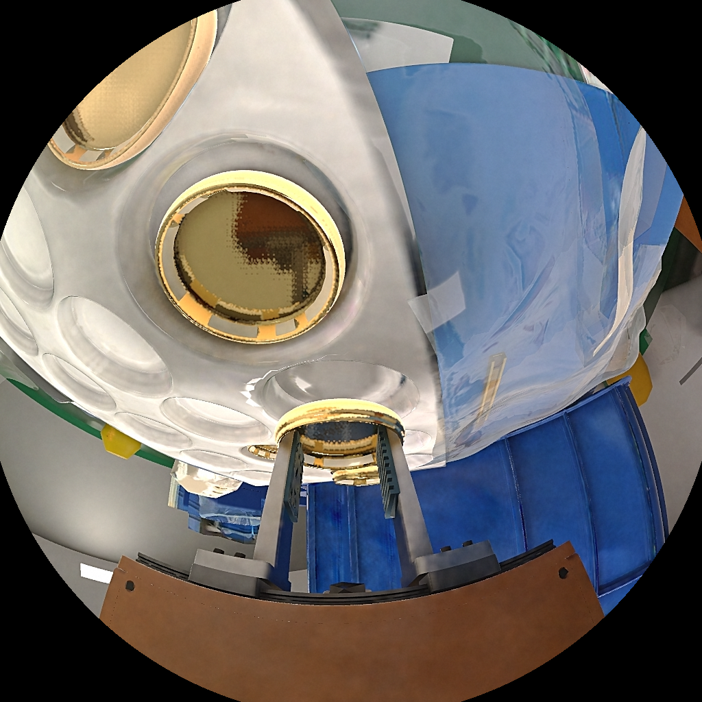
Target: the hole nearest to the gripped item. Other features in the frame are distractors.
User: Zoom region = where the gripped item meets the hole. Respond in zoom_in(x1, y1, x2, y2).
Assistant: zoom_in(150, 230, 460, 540)
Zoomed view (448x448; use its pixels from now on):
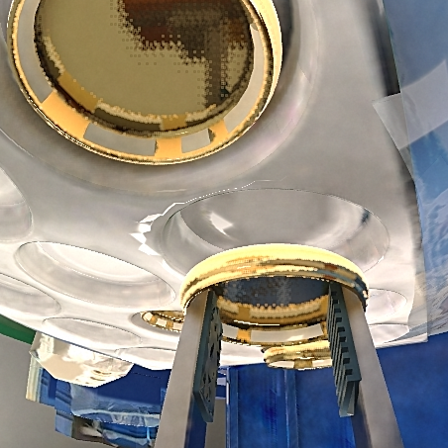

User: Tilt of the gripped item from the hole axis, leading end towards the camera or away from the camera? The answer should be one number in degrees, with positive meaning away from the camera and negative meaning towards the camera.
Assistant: +8

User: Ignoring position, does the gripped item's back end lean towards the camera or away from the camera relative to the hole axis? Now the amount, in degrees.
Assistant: 8° towards

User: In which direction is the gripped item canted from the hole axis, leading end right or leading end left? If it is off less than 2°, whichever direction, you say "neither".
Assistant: neither

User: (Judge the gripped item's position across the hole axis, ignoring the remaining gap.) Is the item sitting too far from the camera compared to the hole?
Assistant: Yes

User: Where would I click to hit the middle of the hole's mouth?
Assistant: (274, 256)

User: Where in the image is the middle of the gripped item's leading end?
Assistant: (274, 291)

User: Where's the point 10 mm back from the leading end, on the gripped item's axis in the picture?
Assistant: (275, 316)

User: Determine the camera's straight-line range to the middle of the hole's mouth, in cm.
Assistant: 13.7 cm

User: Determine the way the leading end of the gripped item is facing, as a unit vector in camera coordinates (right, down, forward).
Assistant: [-0.05, -0.70, 0.71]

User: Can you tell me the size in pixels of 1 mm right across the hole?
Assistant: 2.7

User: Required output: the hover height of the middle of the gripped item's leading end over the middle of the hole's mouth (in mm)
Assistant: 12.5

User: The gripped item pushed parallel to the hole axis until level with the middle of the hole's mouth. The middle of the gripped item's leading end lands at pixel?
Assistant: (273, 261)

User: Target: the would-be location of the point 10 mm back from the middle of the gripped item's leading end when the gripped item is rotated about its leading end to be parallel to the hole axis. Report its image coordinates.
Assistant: (275, 317)

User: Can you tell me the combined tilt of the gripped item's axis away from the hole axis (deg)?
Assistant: 8
